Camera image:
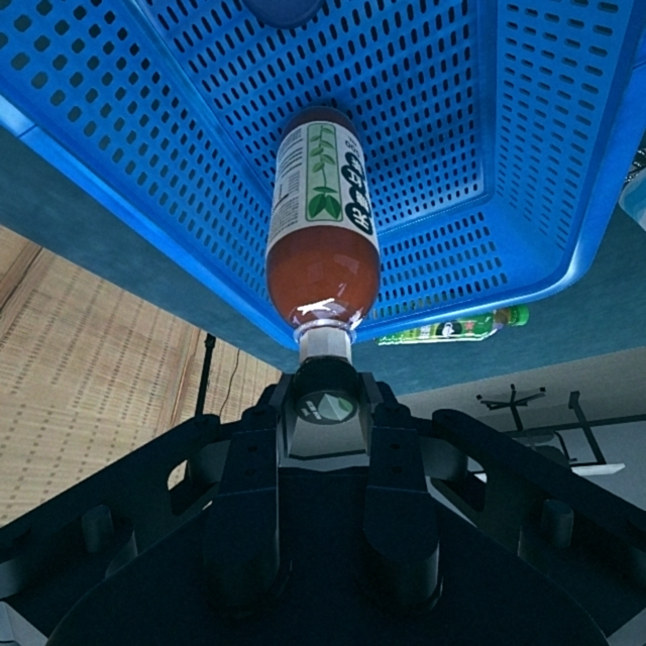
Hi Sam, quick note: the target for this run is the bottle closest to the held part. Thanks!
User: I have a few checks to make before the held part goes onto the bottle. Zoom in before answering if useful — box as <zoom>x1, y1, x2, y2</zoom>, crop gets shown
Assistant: <zoom>280, 340, 390, 450</zoom>
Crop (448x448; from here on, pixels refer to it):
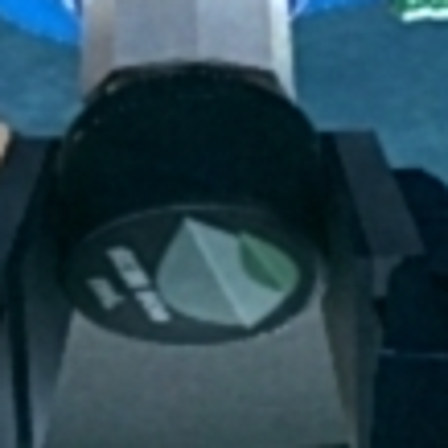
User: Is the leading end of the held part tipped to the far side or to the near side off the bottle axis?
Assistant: Far side
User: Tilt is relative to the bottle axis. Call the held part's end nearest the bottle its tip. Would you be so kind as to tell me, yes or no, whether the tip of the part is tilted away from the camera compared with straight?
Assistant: Yes
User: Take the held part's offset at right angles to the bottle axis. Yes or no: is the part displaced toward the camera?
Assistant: No
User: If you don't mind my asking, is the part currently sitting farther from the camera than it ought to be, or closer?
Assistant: farther
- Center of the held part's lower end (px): x=190, y=155
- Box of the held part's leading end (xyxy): [60, 70, 319, 230]
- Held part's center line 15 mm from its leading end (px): x=193, y=266
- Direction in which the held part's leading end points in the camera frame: [-0.01, -0.68, 0.74]
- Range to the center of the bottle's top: 14.9 cm
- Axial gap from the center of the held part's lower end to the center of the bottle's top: 5.3 mm
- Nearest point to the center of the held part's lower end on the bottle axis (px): x=189, y=145
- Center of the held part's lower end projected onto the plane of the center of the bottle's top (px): x=189, y=114
